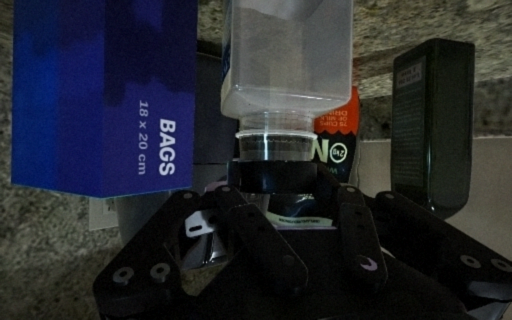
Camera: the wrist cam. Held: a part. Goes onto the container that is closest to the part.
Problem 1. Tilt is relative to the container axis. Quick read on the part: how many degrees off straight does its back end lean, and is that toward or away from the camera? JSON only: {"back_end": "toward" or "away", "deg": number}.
{"back_end": "toward", "deg": 3}
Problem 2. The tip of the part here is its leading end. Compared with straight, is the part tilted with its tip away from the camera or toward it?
It's tilted with its tip away from the camera.
